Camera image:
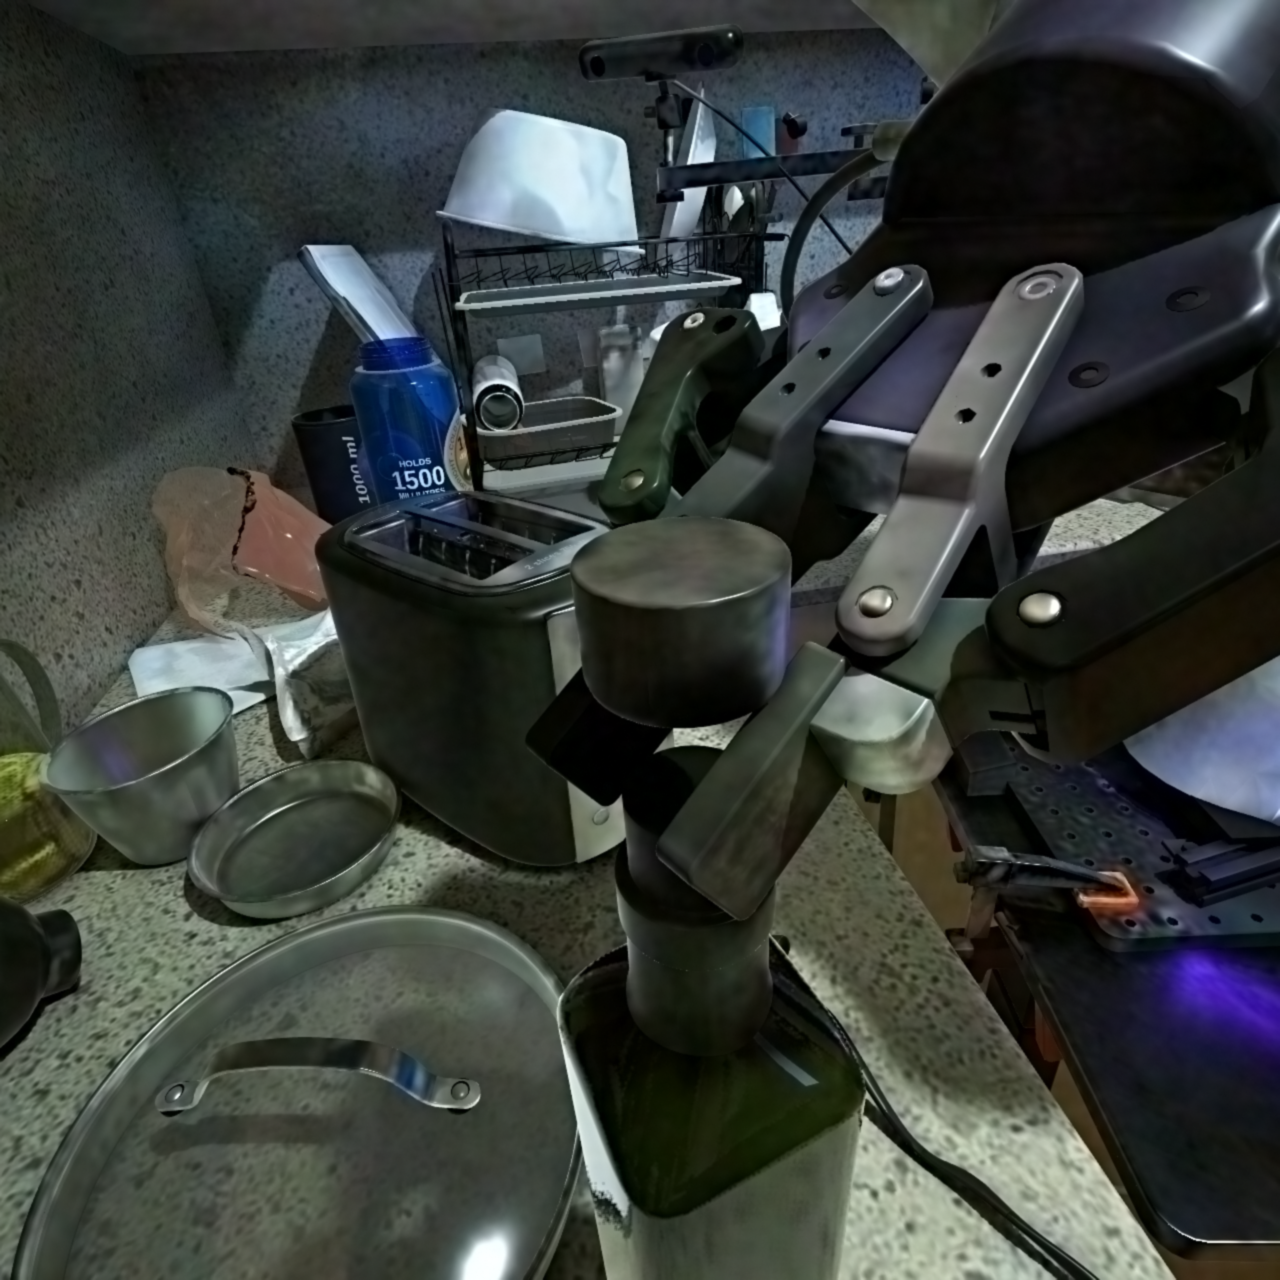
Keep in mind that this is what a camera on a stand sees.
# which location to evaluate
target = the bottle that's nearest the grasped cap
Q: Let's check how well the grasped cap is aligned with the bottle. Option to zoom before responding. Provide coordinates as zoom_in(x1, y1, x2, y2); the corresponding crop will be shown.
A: zoom_in(390, 440, 940, 990)
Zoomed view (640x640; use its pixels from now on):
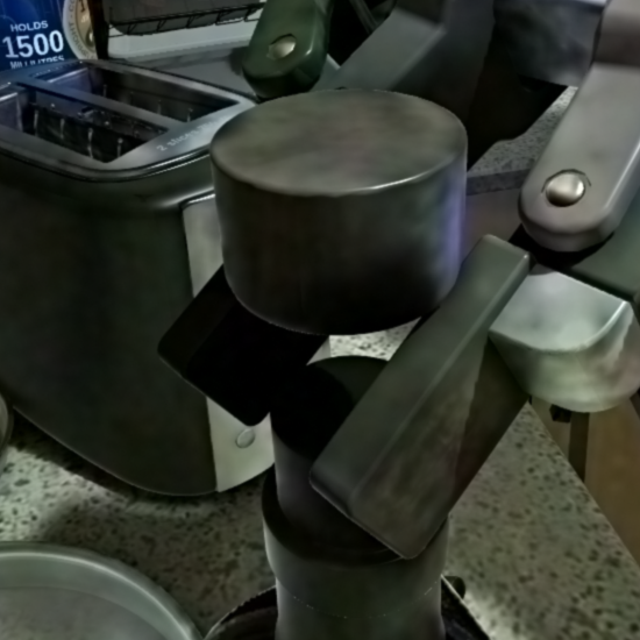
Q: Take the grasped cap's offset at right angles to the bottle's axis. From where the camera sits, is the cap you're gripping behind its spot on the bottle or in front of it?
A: In front
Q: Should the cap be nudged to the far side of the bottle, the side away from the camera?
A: Yes
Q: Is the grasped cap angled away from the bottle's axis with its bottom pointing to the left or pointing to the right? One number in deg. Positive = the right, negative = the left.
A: 1
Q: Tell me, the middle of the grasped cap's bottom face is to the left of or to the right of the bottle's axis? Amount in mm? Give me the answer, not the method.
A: 0.5 mm left
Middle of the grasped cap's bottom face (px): [343, 269]
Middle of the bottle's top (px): [351, 404]
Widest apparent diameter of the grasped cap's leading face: 234 px
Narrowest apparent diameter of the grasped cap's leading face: 125 px
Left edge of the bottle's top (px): [268, 406]
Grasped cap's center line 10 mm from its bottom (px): [339, 200]
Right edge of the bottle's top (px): [435, 402]
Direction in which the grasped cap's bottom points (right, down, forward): [0.07, 0.87, 0.49]
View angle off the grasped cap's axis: 58 deg
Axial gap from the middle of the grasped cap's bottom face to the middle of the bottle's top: 27.2 mm
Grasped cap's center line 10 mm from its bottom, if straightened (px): [340, 200]
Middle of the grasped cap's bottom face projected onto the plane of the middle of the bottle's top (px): [349, 429]
